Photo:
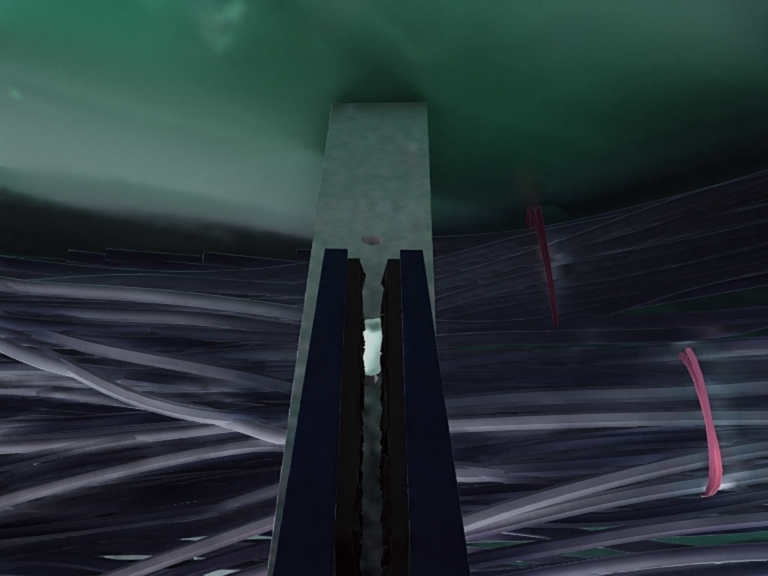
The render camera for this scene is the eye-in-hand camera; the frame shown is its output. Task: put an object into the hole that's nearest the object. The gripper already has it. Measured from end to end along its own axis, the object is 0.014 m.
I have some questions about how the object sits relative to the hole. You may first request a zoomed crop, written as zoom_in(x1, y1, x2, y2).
zoom_in(310, 300, 430, 420)
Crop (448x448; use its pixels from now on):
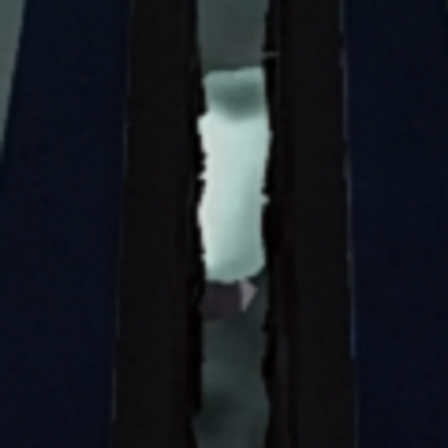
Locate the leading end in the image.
(227, 281)
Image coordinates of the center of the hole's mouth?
(205, 298)
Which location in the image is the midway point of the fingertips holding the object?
(234, 48)
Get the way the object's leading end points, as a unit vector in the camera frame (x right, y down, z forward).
[-0.04, 0.73, 0.68]
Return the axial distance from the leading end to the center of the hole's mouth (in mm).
1 mm
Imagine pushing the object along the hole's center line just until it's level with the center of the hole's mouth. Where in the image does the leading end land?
(228, 299)
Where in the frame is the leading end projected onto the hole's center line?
(204, 280)
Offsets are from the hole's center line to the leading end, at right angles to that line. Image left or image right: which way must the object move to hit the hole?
Image left
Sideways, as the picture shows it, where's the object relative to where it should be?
Too far right
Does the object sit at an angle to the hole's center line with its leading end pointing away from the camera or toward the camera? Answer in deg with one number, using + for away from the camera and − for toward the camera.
0.4
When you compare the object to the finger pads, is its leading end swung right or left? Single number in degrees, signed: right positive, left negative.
-1.0
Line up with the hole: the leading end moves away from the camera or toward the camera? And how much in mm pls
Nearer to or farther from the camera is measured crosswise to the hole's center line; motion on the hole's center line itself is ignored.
0 mm
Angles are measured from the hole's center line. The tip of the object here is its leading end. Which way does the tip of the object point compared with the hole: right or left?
Left
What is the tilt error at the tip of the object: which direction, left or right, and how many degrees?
Left, 3.6°
